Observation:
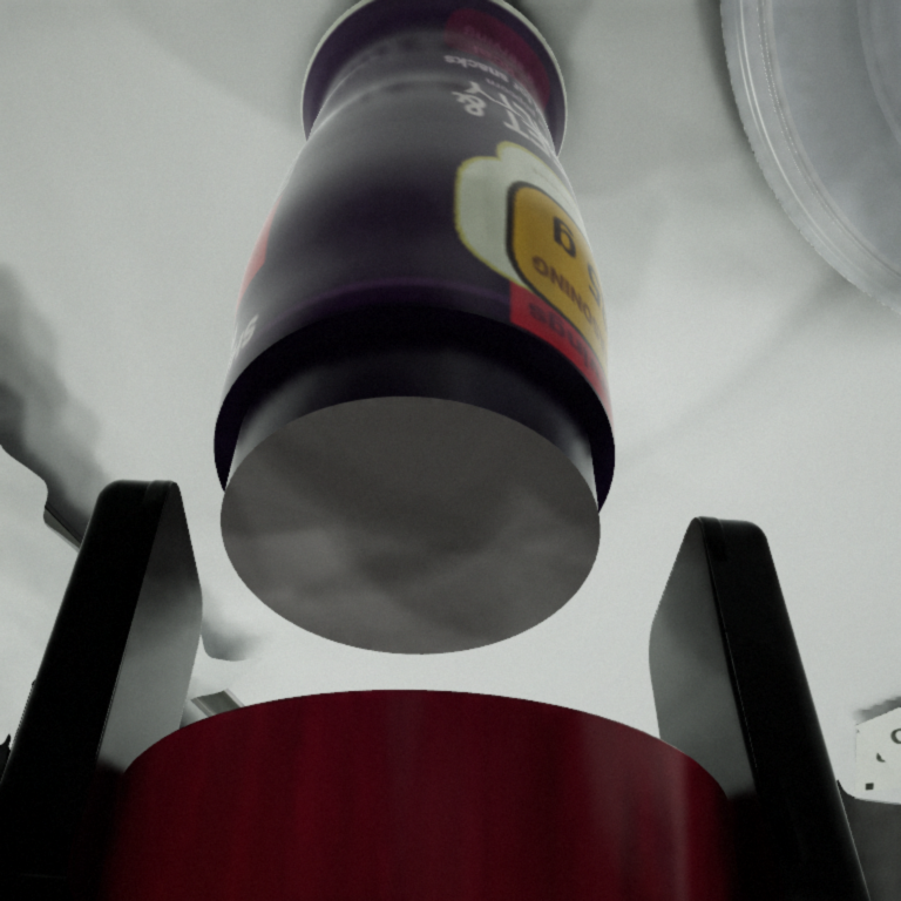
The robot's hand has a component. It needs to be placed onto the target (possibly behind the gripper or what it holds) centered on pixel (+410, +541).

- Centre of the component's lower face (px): [424, 824]
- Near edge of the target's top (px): [415, 395]
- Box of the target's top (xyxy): [220, 399, 597, 652]
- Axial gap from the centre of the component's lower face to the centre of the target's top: 34.6 mm
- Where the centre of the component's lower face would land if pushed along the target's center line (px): [434, 526]
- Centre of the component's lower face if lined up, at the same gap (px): [394, 838]

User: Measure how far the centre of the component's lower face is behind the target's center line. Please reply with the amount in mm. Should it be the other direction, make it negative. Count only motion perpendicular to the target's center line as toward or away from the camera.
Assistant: -2.7

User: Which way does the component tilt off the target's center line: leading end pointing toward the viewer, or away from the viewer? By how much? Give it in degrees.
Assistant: 7.4° toward

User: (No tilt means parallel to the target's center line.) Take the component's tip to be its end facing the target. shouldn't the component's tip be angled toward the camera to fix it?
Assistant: no
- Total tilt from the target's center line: 7.4°
